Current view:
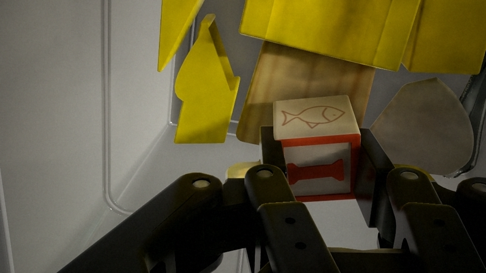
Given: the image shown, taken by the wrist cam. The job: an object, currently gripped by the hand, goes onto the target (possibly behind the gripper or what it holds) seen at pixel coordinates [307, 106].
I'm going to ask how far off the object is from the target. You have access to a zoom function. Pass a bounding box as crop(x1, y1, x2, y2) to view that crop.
crop(190, 0, 430, 240)
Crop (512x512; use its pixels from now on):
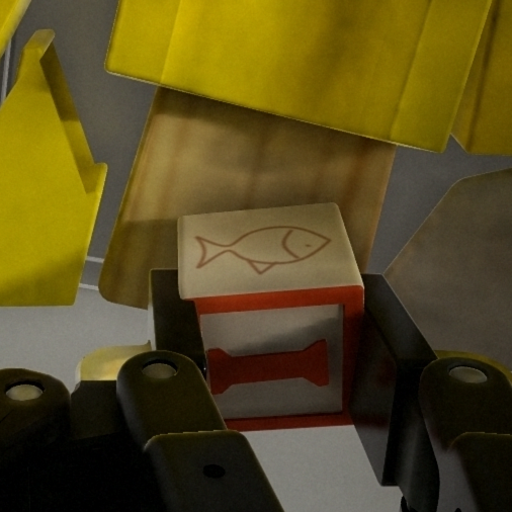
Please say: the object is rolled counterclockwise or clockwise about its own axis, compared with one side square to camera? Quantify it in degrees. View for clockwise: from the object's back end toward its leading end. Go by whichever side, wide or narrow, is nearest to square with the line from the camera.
clockwise, 4°
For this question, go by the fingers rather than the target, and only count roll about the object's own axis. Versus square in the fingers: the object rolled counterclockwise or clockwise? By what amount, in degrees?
counterclockwise, 8°
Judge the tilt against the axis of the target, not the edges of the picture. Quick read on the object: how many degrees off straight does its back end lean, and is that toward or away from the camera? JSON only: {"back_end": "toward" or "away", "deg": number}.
{"back_end": "away", "deg": 5}
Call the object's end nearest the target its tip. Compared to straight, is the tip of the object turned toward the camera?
Yes
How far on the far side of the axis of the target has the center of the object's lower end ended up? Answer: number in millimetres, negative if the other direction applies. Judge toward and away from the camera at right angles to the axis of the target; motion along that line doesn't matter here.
+4
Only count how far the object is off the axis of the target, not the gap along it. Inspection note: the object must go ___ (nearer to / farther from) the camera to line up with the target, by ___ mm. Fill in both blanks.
Nearer to, 4 mm
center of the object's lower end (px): (259, 273)
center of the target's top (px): (251, 228)
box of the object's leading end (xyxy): [175, 199, 337, 340]
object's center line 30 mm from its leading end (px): (272, 363)
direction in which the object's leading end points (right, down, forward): [0.06, -0.53, 0.84]
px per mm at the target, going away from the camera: 4.4
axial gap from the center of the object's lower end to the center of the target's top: 14 mm
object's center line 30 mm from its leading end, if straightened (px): (271, 350)
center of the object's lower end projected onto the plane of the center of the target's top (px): (254, 245)
